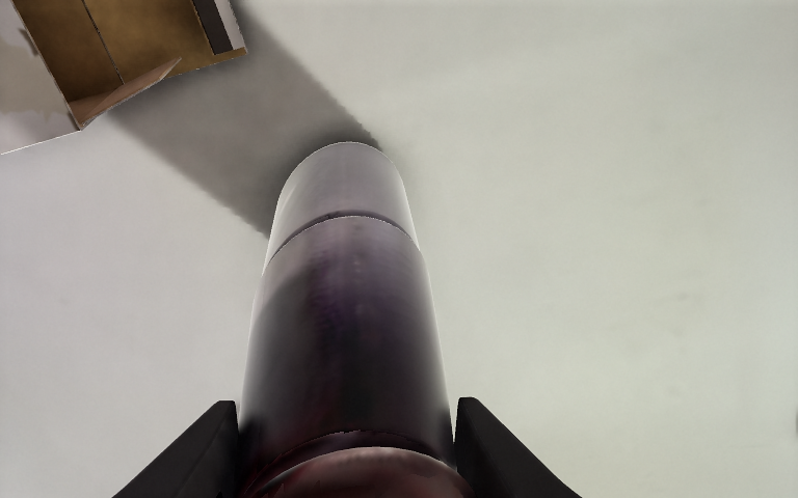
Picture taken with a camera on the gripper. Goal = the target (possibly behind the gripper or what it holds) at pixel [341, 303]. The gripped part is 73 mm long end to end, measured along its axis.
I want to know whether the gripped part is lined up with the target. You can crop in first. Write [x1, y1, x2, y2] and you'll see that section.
[140, 58, 580, 498]
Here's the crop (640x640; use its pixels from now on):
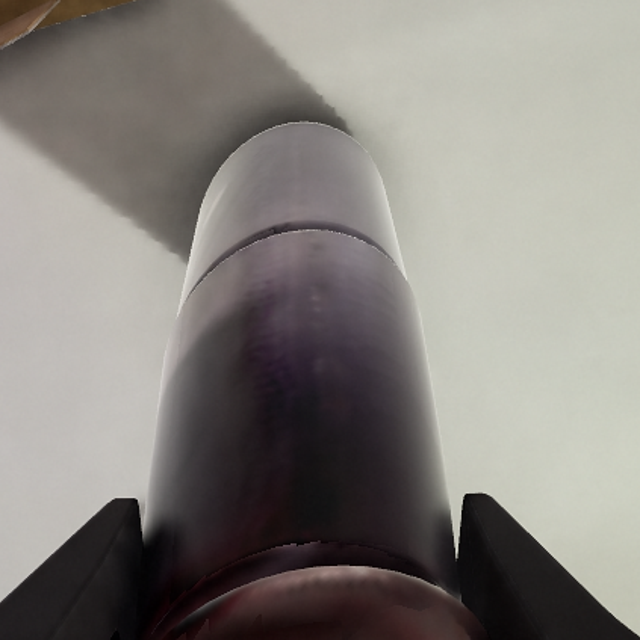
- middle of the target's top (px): (292, 357)
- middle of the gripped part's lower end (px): (293, 366)
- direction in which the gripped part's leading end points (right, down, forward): [-0.09, -0.49, 0.87]
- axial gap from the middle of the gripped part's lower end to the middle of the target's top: 5.4 mm
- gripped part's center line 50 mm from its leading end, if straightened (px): (294, 617)
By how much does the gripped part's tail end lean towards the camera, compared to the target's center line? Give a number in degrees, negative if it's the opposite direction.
-1
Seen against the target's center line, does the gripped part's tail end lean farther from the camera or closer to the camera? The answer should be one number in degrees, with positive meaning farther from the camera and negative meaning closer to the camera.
1
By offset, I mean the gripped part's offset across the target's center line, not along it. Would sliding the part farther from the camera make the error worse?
No
